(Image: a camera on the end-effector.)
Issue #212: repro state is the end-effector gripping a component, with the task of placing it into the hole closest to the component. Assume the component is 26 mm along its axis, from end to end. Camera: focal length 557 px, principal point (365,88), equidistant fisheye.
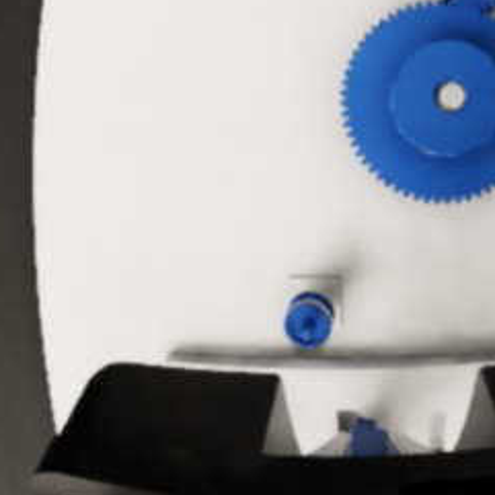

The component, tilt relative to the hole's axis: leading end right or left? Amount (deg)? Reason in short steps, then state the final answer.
Leading end at (363,439)
10 mm back along its center line: (363,454)
If it were straight, that would be at (363,454)
The difference has a component of 0.1 px left
At about 3.28 px/mm, that's 0.1 / 3.28 = 0.0 mm
Its tail end leans asin(0.0 / 10) = 0° that way
Answer: 0°
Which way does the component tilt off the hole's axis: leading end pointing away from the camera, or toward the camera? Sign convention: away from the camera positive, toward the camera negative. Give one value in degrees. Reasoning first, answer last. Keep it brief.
Leading end at (363,439)
10 mm back along its center line: (363,454)
If it were straight, that would be at (363,454)
The difference has a component of 0.5 px away from the camera
At about 2.63 px/mm, that's 0.5 / 2.63 = 0.2 mm
Its tail end leans asin(0.2 / 10) = 1° that way, so its leading end points toward the camera
Answer: -1
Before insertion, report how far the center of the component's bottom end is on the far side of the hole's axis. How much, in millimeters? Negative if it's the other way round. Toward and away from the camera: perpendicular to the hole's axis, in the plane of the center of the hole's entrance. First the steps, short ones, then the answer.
Leading end at (363,439), hole at (353,434)
Gap along the axis ≈ 0.5 mm
Pushed straight in, it lands at (363,438)
Its miss has a component of 4.0 px away from the camera
Scale that way ≈ 2.56 px/mm
Offset = 4.0 / 2.56 = 1.6 mm
Answer: 1.6
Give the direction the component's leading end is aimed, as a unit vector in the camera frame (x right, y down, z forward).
[-0.02, 0.11, 0.99]
